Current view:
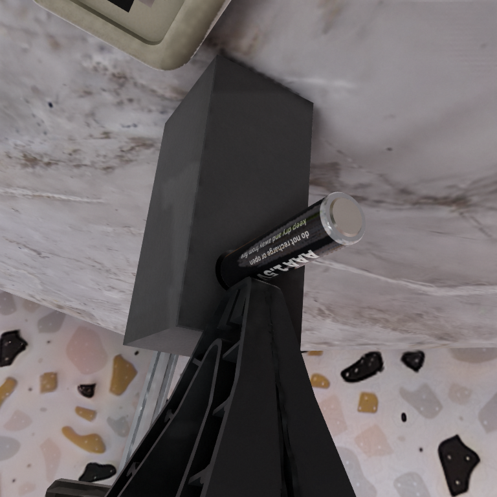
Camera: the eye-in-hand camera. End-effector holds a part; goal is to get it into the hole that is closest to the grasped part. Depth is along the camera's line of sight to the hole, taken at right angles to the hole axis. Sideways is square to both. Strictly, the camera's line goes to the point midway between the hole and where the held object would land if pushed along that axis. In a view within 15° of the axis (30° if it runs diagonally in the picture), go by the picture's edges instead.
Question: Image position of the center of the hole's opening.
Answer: [235, 271]

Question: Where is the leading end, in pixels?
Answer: [235, 273]

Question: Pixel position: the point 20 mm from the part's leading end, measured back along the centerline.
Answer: [276, 252]

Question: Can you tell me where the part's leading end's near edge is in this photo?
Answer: [220, 280]

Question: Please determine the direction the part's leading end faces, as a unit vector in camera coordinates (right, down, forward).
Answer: [-0.50, 0.29, 0.82]

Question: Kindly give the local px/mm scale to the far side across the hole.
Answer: 3.1

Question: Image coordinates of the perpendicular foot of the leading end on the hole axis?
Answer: [239, 270]

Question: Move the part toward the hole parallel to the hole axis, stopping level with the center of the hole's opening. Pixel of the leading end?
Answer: [231, 274]

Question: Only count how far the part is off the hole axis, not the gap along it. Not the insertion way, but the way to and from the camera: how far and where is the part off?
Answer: 1.6 mm too close to the camera

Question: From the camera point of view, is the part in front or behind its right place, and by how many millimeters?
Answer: In front, 1.6 mm

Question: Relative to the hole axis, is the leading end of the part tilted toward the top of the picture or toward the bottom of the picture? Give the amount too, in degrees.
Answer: 1° down

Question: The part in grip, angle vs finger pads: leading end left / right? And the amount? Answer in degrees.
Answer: 1° left
